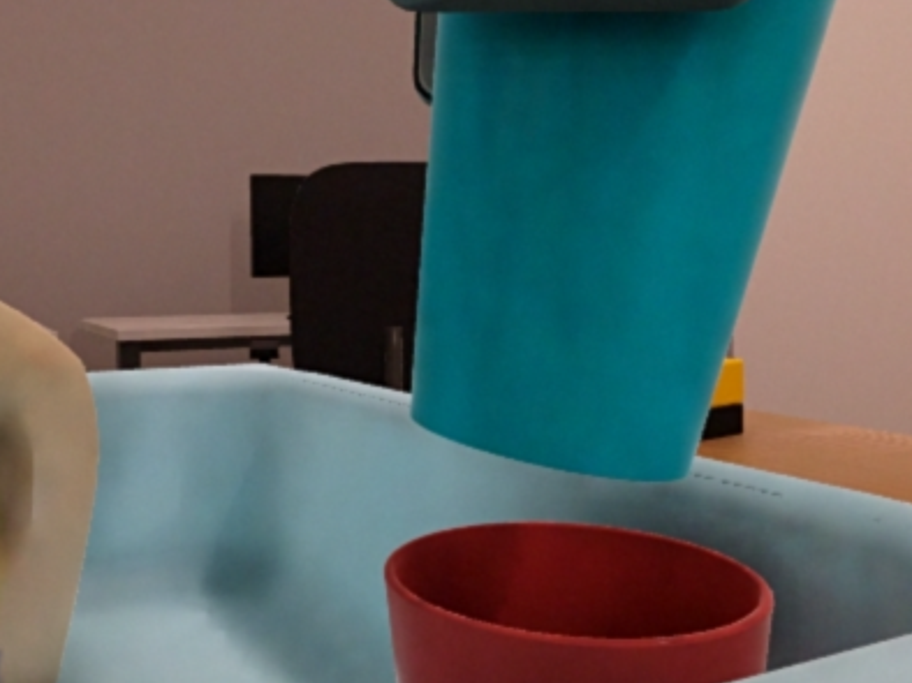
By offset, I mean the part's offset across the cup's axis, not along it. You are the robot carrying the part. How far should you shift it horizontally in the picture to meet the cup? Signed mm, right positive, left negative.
+2.5 mm
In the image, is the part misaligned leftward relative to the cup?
Yes
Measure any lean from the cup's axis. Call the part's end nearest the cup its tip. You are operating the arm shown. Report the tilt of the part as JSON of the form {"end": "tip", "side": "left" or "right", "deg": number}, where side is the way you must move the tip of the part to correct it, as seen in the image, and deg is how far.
{"end": "tip", "side": "right", "deg": 10}
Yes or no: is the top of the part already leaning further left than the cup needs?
no
